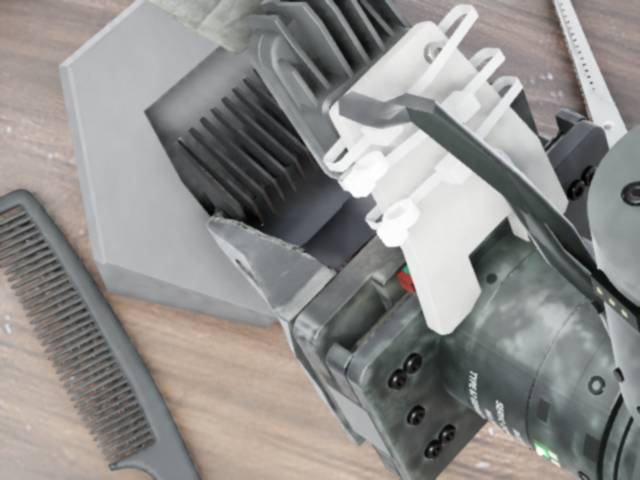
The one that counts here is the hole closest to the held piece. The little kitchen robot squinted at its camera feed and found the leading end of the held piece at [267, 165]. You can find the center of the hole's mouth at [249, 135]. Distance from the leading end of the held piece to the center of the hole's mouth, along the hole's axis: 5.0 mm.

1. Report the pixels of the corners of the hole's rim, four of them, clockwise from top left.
[132, 121], [257, 12], [361, 148], [242, 255]

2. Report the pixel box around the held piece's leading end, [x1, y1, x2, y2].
[171, 63, 359, 266]

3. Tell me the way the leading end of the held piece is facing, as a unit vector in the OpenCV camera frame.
[-0.40, -0.02, 0.92]

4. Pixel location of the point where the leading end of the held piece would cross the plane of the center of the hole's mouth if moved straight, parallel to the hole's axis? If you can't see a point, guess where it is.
[262, 164]

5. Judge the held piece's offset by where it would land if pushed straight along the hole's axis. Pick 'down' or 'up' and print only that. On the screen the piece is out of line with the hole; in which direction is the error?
down

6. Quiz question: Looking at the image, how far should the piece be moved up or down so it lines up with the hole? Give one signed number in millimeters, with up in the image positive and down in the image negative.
+8.6 mm

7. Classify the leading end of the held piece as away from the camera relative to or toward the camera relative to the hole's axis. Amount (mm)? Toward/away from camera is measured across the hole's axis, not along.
away, 5.9 mm

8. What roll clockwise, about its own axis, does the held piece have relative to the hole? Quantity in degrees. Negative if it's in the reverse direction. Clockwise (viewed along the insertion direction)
-1

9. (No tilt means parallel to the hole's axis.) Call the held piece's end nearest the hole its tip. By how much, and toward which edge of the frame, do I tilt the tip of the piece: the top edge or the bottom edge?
6° toward the top edge

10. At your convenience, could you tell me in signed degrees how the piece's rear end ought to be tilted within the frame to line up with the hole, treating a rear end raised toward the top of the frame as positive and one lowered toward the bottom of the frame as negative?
-6°
